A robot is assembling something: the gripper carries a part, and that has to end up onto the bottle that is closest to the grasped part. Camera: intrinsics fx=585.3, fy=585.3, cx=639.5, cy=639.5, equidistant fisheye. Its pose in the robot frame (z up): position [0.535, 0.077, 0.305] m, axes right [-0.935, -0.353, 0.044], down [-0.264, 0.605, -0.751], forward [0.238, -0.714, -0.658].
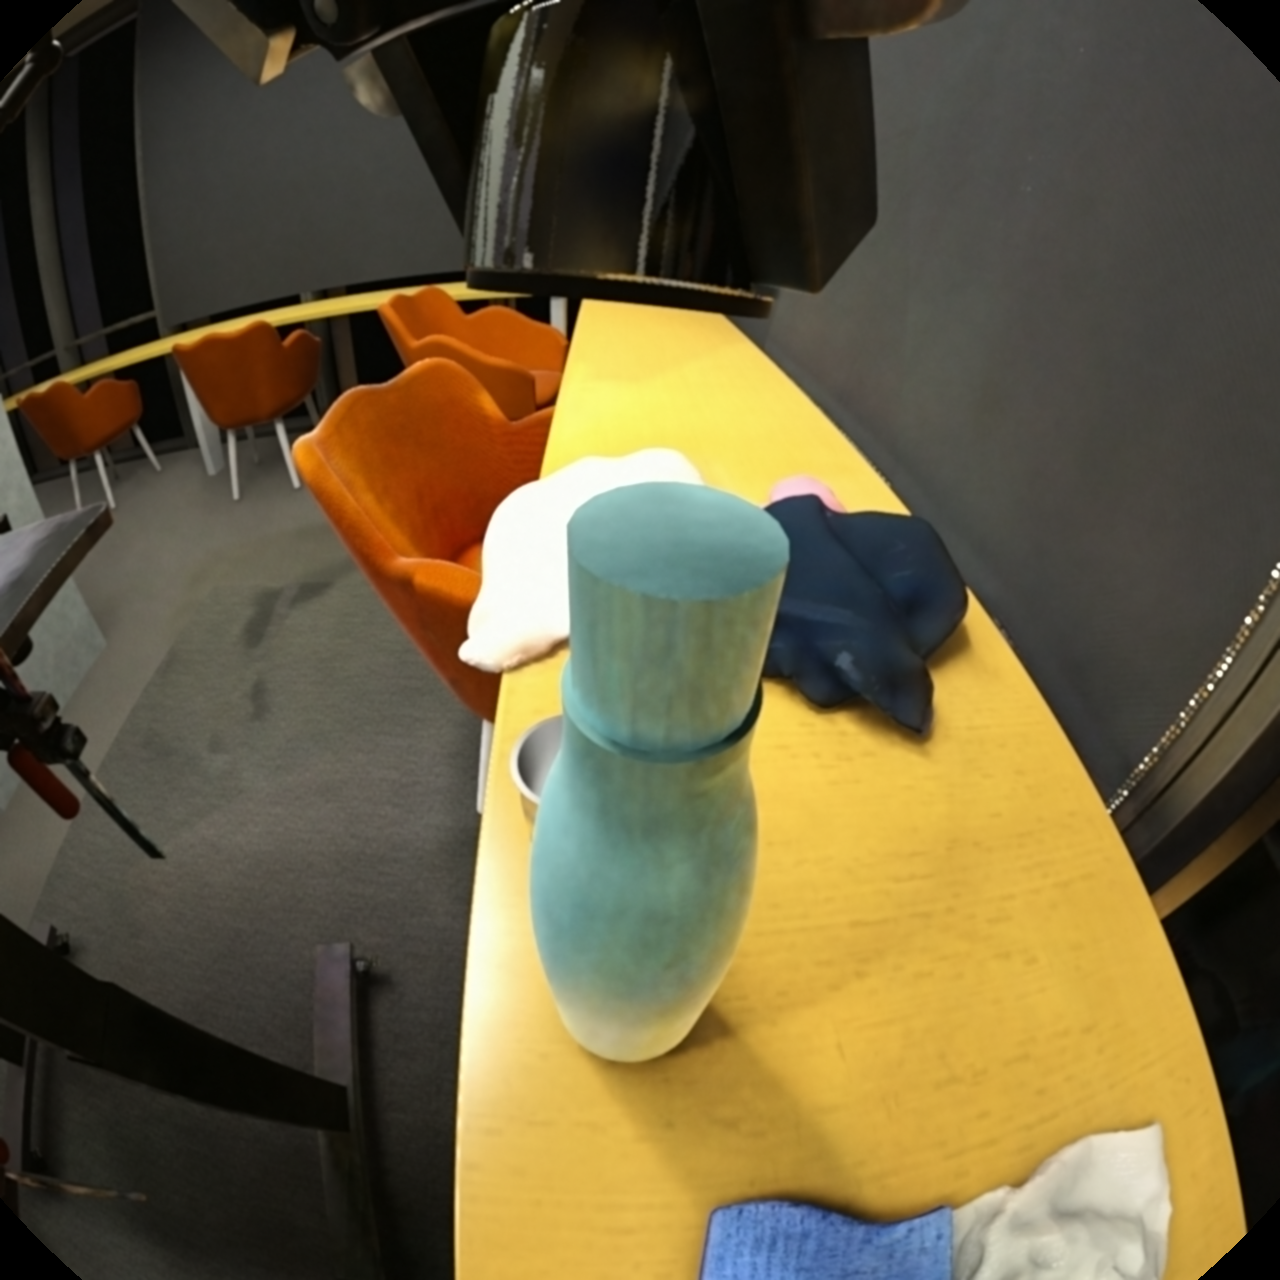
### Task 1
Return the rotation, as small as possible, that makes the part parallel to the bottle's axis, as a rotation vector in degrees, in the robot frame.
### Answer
[-5, 3, 0]
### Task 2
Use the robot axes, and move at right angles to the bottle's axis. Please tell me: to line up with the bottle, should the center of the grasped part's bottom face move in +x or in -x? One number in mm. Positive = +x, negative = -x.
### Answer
-9.4
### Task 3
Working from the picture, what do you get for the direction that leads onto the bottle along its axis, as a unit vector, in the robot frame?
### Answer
[0.00, 0.00, -1.00]
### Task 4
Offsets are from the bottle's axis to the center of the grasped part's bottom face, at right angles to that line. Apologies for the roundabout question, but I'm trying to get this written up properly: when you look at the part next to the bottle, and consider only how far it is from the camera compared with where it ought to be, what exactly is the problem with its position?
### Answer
It's too far from the camera
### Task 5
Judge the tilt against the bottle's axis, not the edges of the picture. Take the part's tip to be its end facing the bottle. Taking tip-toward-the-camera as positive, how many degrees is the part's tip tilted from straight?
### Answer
4.2 degrees
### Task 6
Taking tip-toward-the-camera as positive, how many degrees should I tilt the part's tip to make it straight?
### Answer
-4.2 degrees
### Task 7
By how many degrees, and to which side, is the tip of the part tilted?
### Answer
4.5° to the left
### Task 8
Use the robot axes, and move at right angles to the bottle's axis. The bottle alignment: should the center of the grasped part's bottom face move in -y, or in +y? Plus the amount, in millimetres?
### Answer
-y, 1.9 mm
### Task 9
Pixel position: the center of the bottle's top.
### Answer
[678, 529]
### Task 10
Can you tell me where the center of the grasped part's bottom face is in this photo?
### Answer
[618, 296]
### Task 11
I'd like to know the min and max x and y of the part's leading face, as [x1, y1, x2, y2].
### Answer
[466, 283, 769, 322]
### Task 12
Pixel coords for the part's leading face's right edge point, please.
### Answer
[767, 319]
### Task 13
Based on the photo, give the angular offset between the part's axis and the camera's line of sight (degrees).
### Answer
86.3°
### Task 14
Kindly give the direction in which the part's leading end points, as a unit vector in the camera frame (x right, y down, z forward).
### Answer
[-0.13, 0.79, 0.60]
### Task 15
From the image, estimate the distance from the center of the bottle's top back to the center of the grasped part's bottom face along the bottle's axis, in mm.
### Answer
32.0 mm
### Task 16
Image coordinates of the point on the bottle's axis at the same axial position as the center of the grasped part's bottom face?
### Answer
[698, 302]
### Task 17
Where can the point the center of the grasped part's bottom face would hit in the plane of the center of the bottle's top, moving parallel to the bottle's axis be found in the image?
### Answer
[612, 521]
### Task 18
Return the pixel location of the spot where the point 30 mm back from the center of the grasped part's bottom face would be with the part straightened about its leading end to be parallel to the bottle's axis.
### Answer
[629, 61]
